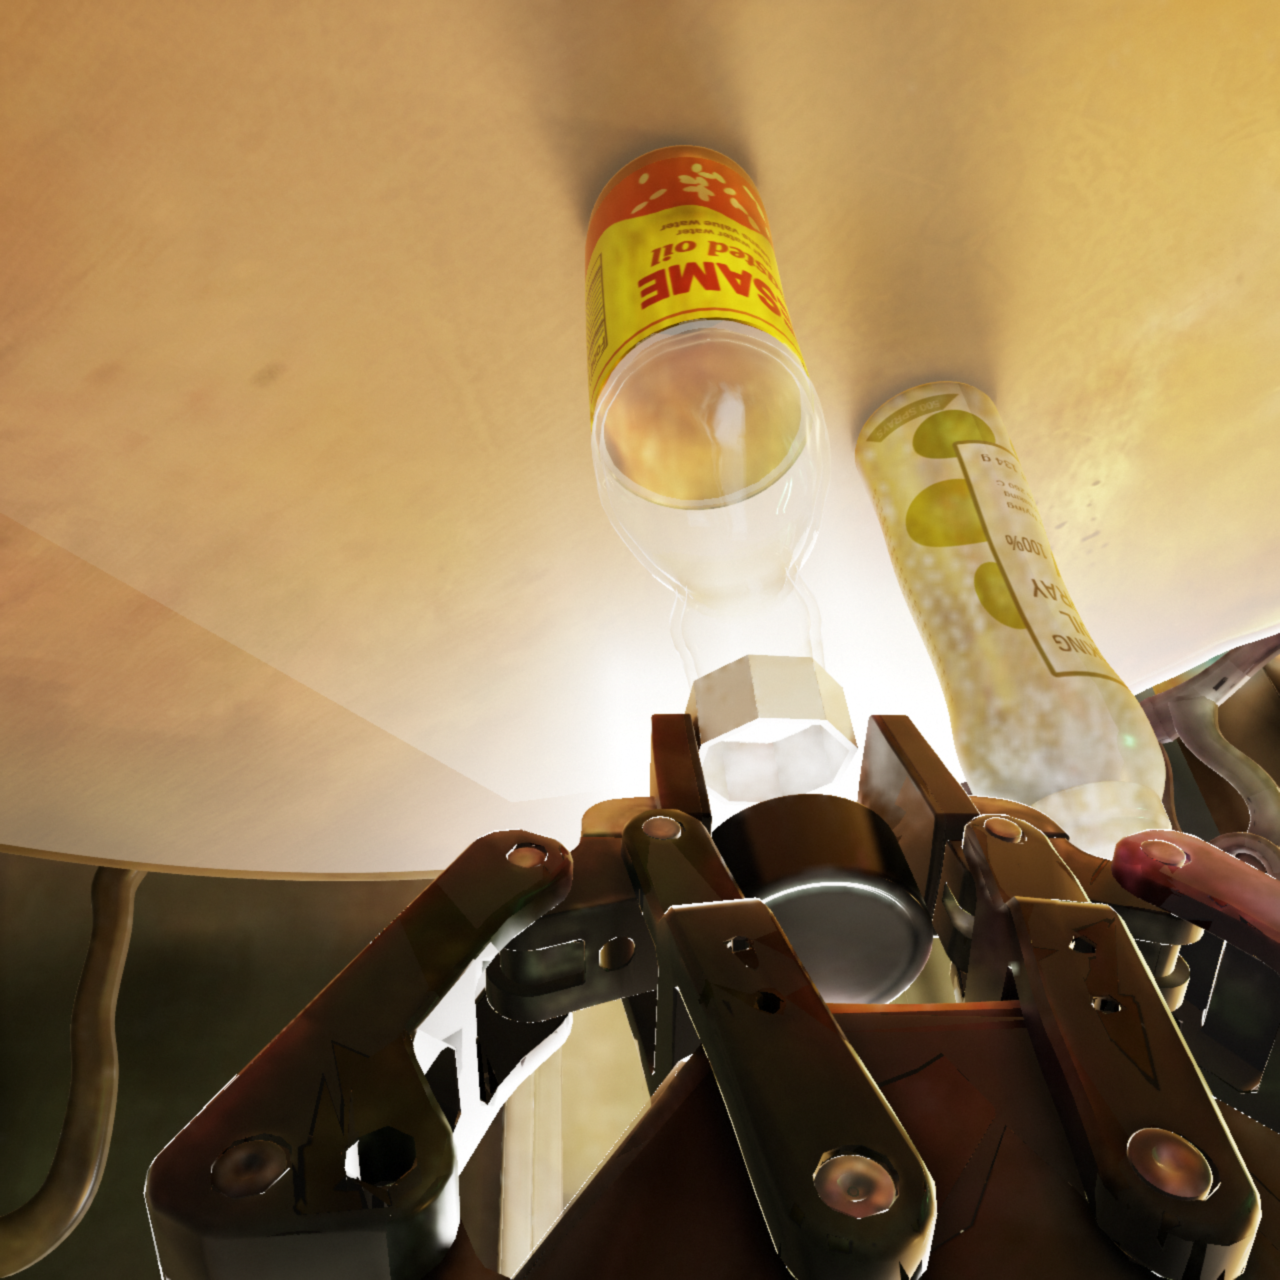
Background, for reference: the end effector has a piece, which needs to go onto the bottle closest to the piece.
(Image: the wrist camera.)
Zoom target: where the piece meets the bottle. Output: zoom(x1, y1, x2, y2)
zoom(580, 650, 1030, 1100)
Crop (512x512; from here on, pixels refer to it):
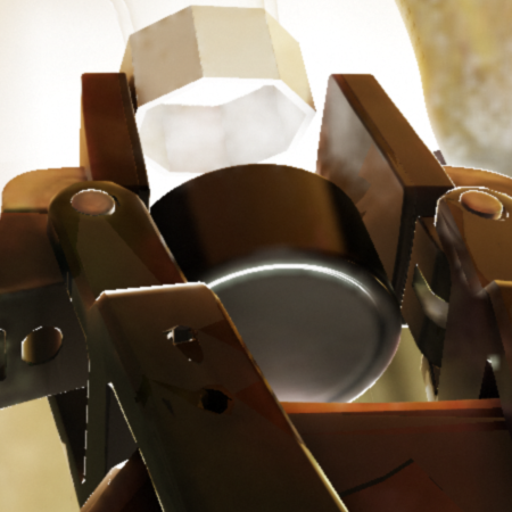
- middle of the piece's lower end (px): (242, 253)
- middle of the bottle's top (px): (219, 130)
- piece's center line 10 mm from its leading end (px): (257, 308)
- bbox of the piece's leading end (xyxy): [121, 159, 362, 336]
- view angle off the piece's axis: 48°
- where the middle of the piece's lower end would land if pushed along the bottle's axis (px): (220, 130)
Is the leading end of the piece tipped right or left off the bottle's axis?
left
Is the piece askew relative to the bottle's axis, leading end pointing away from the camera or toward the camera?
away
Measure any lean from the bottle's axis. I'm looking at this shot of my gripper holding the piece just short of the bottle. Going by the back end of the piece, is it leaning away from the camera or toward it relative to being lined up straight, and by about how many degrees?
Toward the camera, 17°
